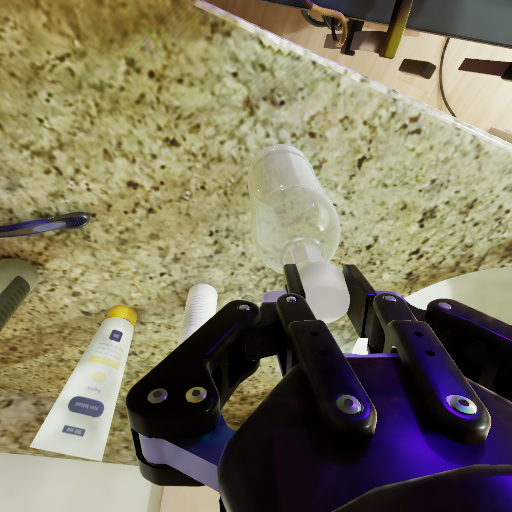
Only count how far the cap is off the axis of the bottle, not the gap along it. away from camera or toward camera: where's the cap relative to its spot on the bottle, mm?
away from camera, 2.6 mm
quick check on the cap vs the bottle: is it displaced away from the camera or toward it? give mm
away from the camera, 2.6 mm
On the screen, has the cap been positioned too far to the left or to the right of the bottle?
It has been positioned too far to the right.
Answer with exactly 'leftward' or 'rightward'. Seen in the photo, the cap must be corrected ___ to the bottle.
leftward
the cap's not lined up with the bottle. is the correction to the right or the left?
to the left
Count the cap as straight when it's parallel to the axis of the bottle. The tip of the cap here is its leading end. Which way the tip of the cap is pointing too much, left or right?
It points too much to the right.
